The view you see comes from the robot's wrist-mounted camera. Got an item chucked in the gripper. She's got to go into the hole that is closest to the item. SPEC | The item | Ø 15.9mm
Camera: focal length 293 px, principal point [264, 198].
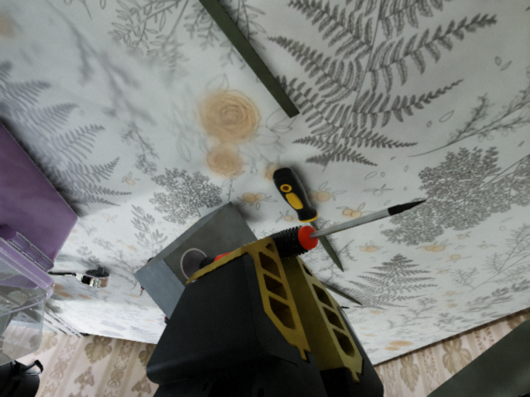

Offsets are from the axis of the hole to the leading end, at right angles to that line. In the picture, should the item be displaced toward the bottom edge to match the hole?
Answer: No
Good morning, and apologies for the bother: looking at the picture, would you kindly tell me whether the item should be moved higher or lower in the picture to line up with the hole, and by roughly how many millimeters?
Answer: Higher, by 5.4 mm
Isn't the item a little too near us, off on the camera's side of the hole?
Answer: No
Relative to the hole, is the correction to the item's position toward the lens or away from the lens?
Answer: Toward the lens
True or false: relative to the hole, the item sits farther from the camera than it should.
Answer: True
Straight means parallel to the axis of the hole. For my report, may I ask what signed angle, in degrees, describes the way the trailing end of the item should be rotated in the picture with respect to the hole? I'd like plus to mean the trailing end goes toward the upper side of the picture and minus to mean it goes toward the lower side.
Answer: +2°
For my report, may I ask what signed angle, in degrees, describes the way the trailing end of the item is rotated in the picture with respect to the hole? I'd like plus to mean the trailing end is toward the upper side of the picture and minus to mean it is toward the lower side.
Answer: -2°
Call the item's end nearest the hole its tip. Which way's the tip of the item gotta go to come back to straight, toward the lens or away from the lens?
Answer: Toward
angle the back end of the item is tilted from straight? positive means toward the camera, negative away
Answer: +9°
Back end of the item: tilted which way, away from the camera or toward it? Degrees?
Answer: Toward the camera, 9°
